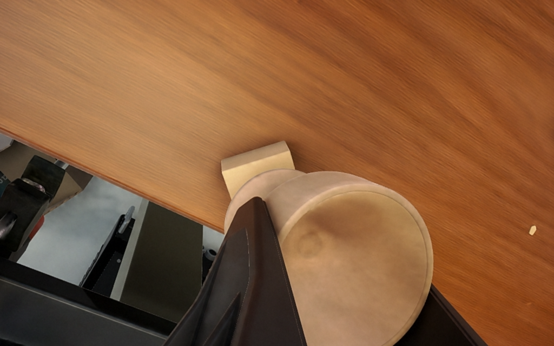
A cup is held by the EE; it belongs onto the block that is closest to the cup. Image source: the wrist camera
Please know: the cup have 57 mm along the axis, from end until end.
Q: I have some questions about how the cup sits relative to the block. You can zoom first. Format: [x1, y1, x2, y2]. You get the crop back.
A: [170, 66, 450, 346]
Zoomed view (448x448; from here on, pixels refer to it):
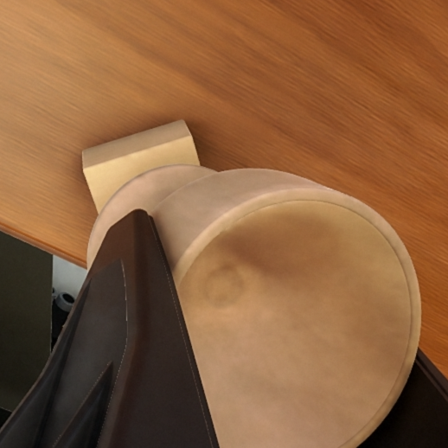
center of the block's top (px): (152, 201)
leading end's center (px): (174, 253)
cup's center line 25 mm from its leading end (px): (215, 282)
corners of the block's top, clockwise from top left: (81, 168), (192, 134), (219, 232), (115, 264)
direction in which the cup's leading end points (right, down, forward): [-0.32, -0.12, 0.94]
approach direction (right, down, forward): [-0.13, -0.36, 0.92]
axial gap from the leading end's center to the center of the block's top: 25.5 mm
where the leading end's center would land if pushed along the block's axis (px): (161, 207)
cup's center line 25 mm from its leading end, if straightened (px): (192, 312)
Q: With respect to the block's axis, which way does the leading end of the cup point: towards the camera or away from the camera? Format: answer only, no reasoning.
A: away
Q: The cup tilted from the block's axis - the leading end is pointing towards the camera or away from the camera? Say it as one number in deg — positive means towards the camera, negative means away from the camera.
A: -10
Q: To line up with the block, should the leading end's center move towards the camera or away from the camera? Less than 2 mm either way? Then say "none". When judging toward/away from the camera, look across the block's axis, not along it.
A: towards
